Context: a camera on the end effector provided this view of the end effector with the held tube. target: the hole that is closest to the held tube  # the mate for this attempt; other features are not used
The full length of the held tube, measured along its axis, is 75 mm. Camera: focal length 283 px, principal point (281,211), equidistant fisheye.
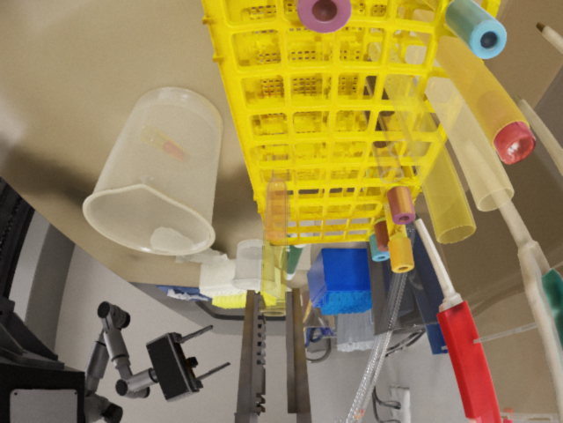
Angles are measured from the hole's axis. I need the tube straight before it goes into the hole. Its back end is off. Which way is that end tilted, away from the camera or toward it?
Toward the camera.
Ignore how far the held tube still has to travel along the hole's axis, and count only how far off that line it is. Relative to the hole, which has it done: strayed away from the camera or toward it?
toward
